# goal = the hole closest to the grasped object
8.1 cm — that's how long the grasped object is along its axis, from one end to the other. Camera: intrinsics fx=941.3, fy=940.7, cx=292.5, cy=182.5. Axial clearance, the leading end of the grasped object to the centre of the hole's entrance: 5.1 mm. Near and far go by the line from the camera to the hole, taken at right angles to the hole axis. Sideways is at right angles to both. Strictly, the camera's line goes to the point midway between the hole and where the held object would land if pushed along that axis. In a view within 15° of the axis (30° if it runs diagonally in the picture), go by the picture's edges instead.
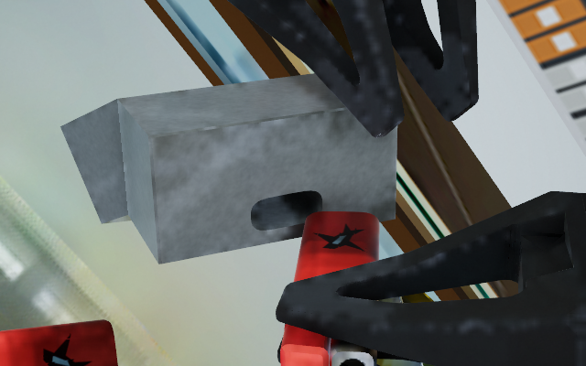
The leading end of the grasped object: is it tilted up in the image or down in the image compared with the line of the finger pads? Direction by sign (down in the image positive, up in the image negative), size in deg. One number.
0.8

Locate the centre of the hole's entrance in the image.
(287, 210)

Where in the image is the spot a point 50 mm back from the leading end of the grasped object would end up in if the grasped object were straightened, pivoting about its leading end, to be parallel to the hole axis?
(420, 293)

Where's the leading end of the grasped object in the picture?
(342, 224)

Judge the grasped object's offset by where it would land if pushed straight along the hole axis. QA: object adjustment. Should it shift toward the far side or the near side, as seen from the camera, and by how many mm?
Near side, 15.2 mm

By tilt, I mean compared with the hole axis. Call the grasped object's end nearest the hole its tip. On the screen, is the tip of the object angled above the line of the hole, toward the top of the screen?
Yes

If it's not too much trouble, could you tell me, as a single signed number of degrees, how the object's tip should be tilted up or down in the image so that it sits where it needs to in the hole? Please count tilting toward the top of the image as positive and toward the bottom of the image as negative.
-20.6°

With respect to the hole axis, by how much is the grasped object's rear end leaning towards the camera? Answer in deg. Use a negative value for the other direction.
18.6

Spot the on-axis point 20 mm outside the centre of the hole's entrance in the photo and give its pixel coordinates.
(312, 235)

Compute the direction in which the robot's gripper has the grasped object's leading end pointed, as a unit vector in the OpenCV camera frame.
[0.09, -0.38, 0.92]

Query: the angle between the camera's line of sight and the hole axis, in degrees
31.3°

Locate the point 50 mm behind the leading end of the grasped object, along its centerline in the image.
(334, 302)

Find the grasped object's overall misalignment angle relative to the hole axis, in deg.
27.5°
